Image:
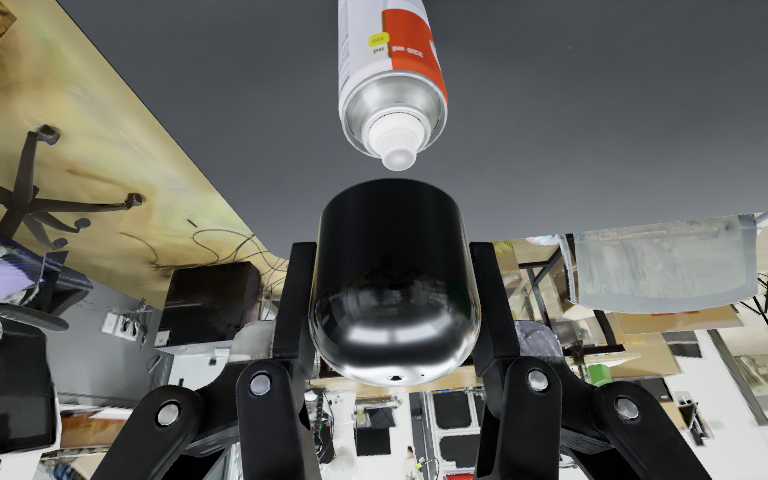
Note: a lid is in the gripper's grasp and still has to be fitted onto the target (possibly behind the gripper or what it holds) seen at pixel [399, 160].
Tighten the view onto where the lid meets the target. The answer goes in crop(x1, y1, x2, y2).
crop(210, 70, 580, 440)
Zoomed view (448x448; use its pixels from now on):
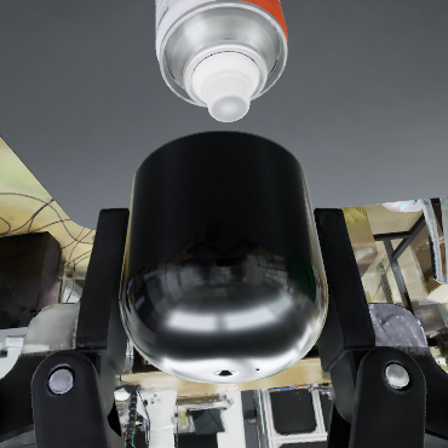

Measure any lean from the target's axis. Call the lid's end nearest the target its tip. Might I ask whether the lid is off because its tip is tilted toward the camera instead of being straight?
No

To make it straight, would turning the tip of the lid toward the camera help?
Yes

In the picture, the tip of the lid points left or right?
right

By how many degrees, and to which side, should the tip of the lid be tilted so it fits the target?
3° to the left

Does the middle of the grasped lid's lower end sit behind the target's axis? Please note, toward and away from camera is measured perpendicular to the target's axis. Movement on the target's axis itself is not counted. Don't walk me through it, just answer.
no

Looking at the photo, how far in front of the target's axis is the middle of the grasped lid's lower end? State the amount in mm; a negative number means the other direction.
4

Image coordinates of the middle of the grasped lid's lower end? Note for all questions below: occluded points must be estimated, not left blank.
[219, 194]

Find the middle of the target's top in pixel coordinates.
[229, 109]

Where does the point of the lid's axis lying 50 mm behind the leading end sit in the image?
[224, 362]

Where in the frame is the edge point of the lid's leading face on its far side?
[225, 240]

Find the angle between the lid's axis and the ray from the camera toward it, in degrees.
51°

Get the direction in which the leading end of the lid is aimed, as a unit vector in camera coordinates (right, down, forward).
[-0.01, -0.80, 0.60]

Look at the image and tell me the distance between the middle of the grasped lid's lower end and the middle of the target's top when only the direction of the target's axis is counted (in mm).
38 mm

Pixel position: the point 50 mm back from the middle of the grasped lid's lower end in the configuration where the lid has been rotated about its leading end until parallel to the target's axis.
[236, 367]

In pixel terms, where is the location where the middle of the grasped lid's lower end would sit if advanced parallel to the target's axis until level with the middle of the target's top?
[210, 103]

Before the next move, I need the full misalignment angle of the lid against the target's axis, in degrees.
8°
